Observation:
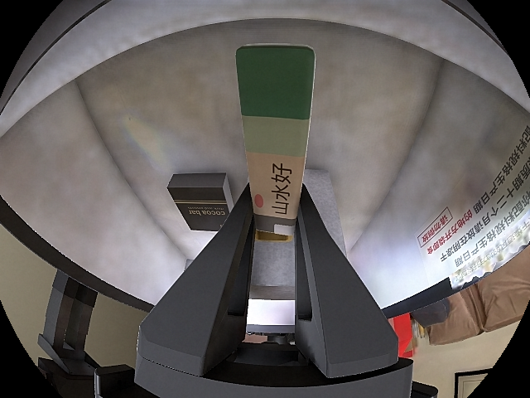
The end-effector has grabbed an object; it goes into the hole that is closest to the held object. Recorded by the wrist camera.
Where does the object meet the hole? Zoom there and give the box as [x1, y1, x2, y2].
[170, 80, 410, 320]
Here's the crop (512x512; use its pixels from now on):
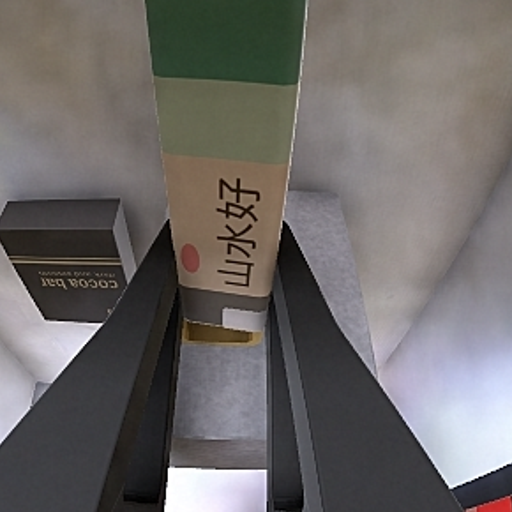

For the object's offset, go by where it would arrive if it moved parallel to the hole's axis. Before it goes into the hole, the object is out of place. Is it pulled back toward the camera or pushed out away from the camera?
Pulled back

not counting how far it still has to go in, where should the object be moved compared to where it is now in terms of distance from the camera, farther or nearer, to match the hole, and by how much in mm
farther, 6.7 mm

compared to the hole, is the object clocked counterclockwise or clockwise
clockwise

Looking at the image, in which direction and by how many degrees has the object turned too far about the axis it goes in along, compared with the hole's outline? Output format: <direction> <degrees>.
clockwise 9

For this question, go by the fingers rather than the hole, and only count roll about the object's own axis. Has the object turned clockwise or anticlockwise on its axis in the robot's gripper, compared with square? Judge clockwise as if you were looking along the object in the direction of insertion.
clockwise

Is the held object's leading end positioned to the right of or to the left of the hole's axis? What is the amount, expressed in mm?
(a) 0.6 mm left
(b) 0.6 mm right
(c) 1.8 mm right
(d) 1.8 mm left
c

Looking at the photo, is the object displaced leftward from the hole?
No

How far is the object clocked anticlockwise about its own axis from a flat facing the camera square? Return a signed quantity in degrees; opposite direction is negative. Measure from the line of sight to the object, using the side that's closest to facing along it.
-9

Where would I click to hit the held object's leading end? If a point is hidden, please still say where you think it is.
(225,314)

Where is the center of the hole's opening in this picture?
(218,325)

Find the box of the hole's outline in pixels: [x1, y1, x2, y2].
[181, 308, 255, 342]

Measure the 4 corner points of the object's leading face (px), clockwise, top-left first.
(191,293), (267,303), (262,336), (183,324)

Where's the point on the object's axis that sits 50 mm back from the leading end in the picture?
(228,142)

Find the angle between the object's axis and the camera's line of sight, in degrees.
32°

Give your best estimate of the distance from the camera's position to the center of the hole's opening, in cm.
12.1 cm

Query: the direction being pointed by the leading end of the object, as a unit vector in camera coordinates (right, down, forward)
[0.03, 0.65, 0.76]

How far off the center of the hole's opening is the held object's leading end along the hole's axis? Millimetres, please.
17.0 mm

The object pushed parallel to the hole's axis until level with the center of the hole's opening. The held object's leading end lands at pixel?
(224,345)

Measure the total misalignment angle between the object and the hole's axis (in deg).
0°
